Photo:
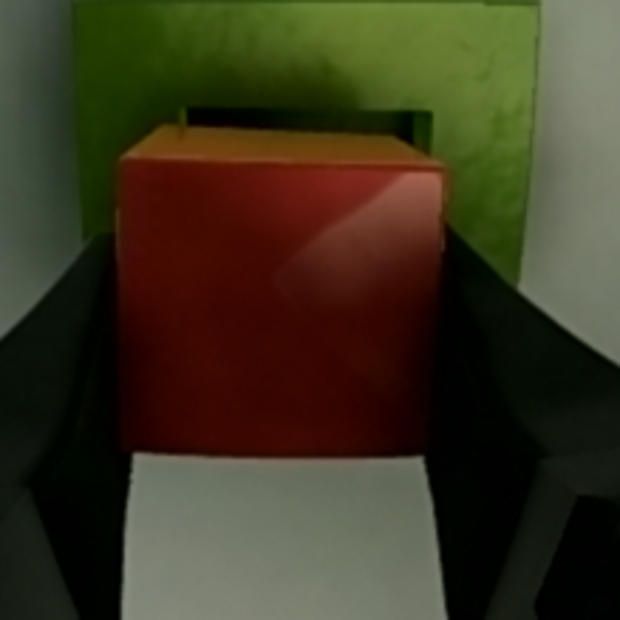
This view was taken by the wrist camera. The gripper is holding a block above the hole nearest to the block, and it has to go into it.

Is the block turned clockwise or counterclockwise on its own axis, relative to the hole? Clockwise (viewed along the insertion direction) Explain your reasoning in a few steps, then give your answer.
Across its leading end, its midline runs from [157, 241] to [390, 247]
Matched to the hole, that would run from [157, 244] to [390, 244]
So it's rolled about 2° clockwise
=> Clockwise

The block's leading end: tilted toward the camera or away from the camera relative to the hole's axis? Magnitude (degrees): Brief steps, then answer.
Leading end at [274, 245]
30 mm back along its center line: [278, 296]
If it were straight, that would be at [281, 328]
The difference has a component of 31.5 px toward the camera
At about 6.43 px/mm, that's 31.5 / 6.43 = 4.9 mm
Its rear end leans asin(4.9 / 30) = 9° that way, so its leading end points away from the camera
=> Away, 9°

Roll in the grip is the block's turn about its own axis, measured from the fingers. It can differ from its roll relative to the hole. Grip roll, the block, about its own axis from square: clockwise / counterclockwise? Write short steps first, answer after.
Across its leading end, its midline runs from [157, 241] to [390, 247]
Square in the fingers, that would run from [157, 247] to [390, 242]
So it's rolled about 3° clockwise
=> Clockwise
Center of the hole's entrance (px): [305, 227]
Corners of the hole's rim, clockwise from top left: [178, 107], [433, 106], [419, 332], [185, 336]
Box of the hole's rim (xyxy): [178, 106, 433, 336]
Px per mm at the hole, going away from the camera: 5.1
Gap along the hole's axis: 8.8 mm
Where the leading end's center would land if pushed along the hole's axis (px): [273, 227]
